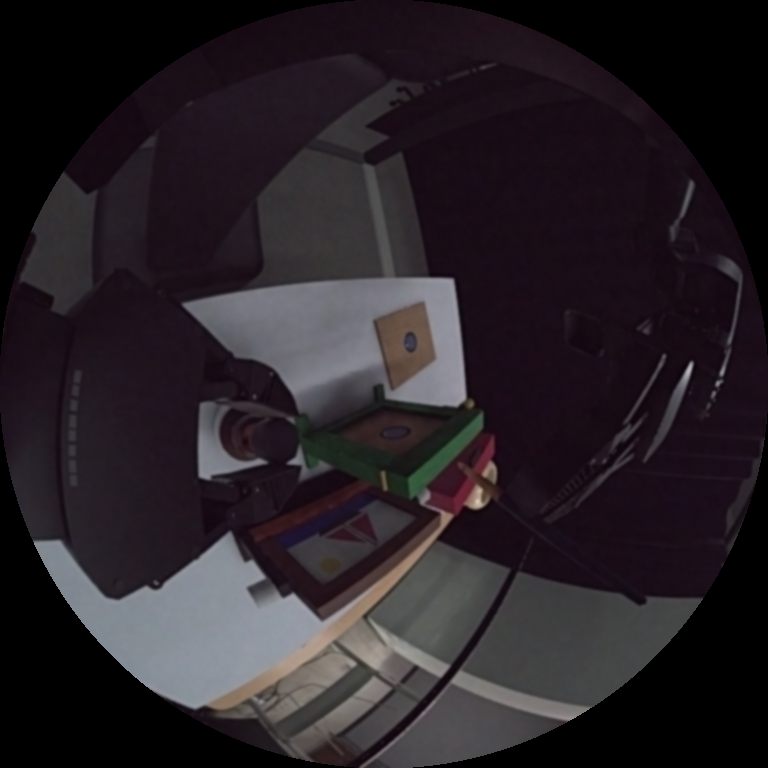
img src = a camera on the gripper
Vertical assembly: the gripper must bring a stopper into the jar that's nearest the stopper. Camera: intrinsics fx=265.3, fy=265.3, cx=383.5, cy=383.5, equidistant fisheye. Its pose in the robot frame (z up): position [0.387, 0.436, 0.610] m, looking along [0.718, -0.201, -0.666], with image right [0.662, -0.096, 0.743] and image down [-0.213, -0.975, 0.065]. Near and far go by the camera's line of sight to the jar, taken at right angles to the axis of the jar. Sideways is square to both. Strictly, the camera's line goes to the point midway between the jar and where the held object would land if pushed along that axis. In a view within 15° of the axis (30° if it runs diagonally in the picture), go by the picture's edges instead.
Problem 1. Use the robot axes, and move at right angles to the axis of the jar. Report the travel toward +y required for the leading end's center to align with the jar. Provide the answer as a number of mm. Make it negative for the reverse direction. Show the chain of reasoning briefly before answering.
Move toward the bottom of the picture ≈ -0.7 mm, along [-0.76, -0.65, 0.00]
Move away from the viewer ≈ 2.2 mm, along [0.65, -0.76, 0.00]
y: -0.7 × -0.65 + 2.2 × -0.76 = -1.2 mm
Final answer: -1.2
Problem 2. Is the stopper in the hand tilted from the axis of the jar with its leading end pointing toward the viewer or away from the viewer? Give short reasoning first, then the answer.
Leading end at (258, 440)
20 mm back along its center line: (275, 440)
If it were straight, that would be at (268, 447)
The difference has a component of 3.4 px away from the viewer
At about 1.27 px/mm, that's 3.4 / 1.27 = 2.7 mm
Its tail end leans asin(2.7 / 20) = 8° that way, so its leading end points toward the viewer
Final answer: toward
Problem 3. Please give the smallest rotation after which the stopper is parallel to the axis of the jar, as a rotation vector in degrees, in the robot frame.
[7, -20, 0]
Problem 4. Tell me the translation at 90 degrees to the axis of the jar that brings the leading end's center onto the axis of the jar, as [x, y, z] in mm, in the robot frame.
[2.0, -1.2, 0.0]
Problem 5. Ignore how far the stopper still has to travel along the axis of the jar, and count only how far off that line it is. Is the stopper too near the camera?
Yes
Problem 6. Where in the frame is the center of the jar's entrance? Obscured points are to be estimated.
(256, 437)
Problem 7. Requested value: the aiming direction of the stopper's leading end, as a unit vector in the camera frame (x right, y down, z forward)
[-0.91, 0.13, 0.40]
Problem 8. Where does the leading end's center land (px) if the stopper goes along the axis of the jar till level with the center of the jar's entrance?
(253, 437)
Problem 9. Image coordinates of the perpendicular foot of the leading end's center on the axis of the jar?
(261, 441)
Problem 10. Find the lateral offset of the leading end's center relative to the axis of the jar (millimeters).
2.3
